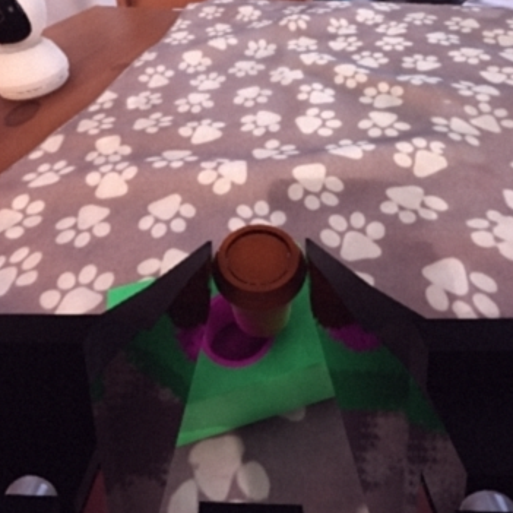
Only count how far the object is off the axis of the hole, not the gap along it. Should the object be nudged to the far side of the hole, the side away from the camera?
No
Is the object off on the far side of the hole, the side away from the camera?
Yes
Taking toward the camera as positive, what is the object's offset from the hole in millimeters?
-2 mm
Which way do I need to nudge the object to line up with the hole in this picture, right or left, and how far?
Left, 10 mm
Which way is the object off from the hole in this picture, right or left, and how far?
Right, 10 mm
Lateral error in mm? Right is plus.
10 mm
